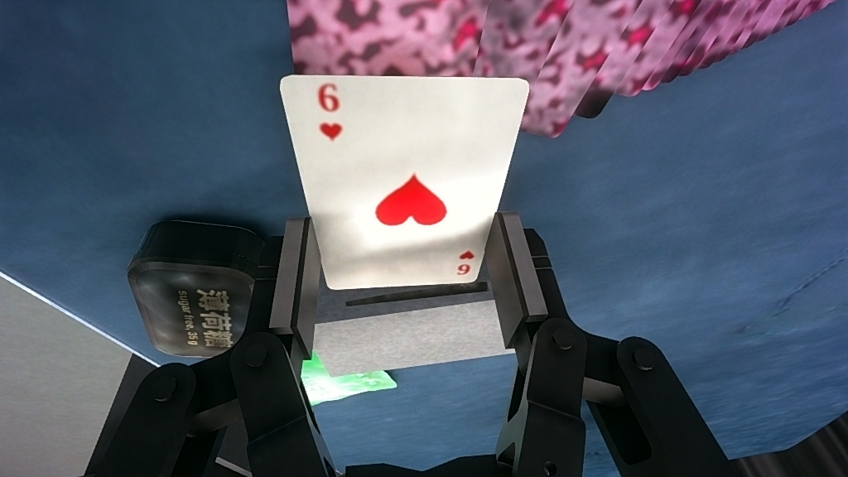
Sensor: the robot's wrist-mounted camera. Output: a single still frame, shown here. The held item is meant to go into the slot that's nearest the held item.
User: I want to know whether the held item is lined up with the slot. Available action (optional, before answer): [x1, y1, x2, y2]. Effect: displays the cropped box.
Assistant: [150, 0, 620, 470]
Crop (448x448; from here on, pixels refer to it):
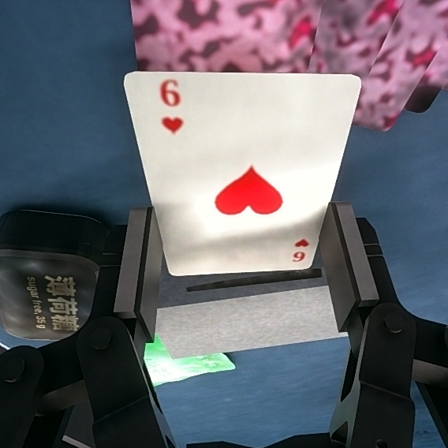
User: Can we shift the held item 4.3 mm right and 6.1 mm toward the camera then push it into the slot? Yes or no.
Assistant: No. That move goes the wrong way. Tilt the held item's tail end 8.2° left and 5.2° away from the camera, pivoting on its leading end. Move the held item 4.3 mm right and 6.1 mm away from the camera. Then slide it straight in.
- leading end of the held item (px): (241, 272)
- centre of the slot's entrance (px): (253, 280)
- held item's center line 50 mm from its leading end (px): (243, 184)
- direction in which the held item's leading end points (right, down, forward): [-0.05, 0.63, 0.78]
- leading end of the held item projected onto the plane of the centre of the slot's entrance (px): (246, 293)
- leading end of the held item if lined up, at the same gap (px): (248, 258)
